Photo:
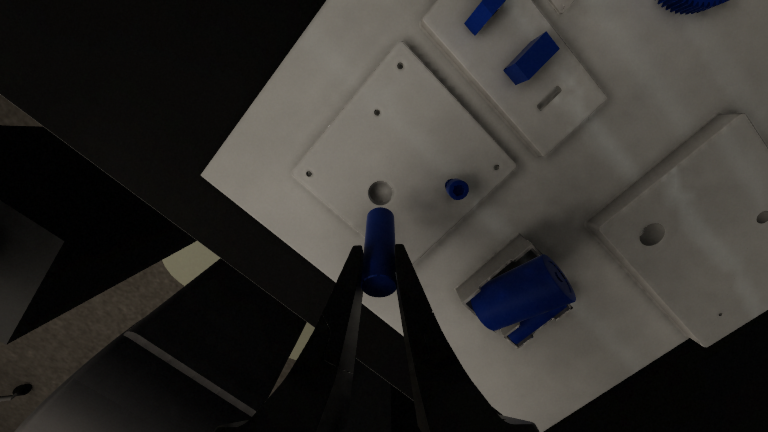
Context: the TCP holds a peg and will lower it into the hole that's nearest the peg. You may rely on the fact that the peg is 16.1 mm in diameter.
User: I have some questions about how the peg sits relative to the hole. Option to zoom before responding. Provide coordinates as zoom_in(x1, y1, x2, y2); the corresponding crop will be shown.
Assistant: zoom_in(320, 160, 460, 300)
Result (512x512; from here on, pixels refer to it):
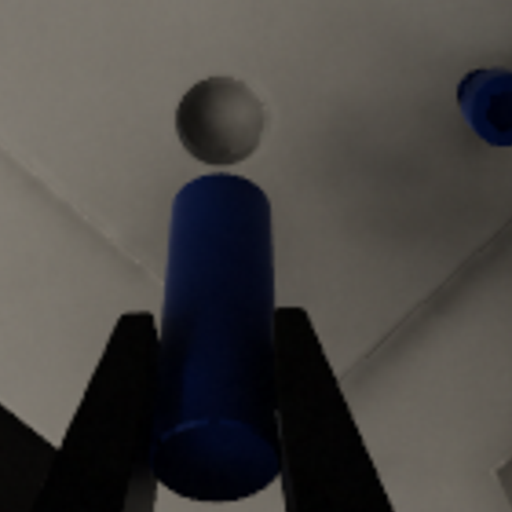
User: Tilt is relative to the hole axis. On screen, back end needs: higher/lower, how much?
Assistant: Higher, 21°
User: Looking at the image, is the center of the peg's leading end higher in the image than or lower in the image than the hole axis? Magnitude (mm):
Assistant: lower, 7.7 mm
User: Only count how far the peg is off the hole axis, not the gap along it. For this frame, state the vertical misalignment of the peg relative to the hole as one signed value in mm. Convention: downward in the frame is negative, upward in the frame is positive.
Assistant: -7.7 mm
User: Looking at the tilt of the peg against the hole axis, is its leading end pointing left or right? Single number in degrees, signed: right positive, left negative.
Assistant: 0
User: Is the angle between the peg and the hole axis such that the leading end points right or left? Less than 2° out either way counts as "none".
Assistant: none
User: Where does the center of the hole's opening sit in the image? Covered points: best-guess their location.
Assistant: (221, 121)
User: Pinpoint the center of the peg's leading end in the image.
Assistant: (221, 211)
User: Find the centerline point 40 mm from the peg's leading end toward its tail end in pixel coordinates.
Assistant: (216, 406)
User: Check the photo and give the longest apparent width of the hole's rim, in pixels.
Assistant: 90 px
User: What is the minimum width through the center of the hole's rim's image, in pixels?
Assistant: 88 px
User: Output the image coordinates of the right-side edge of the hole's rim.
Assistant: (266, 121)
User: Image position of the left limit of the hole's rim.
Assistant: (176, 121)
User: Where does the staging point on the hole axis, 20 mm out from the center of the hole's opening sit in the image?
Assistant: (218, 145)
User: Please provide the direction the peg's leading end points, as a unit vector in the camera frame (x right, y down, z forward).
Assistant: [0.00, -0.62, 0.79]
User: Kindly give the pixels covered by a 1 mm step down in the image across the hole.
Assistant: 5.1
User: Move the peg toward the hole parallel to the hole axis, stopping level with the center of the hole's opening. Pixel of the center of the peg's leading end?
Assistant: (225, 161)
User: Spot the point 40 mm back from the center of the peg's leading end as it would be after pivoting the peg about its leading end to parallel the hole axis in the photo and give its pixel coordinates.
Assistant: (212, 309)
